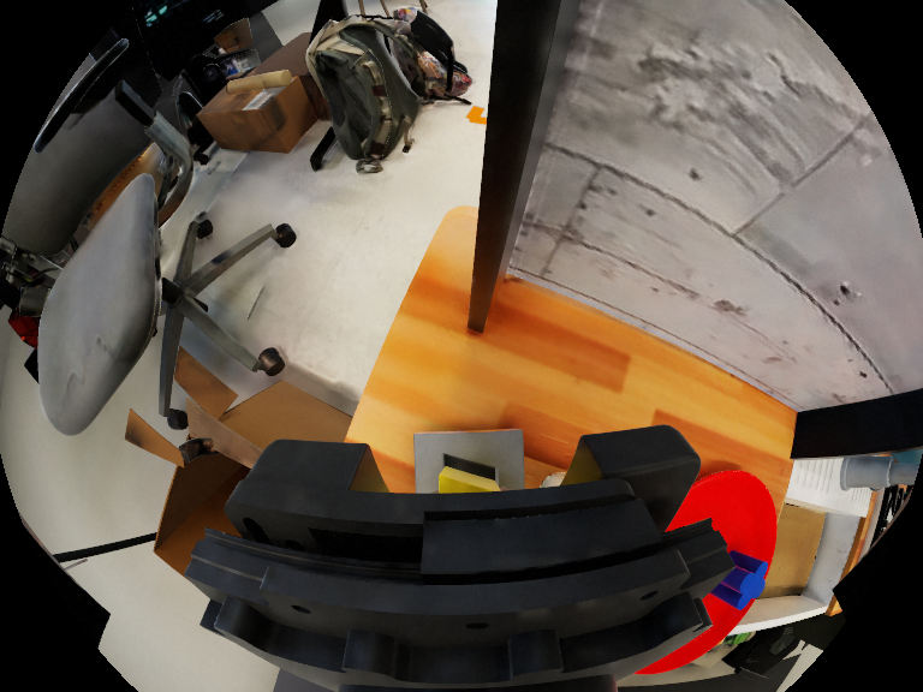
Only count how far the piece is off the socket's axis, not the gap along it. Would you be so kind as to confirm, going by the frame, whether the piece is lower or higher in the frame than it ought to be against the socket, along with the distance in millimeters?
Lower, 5.3 mm
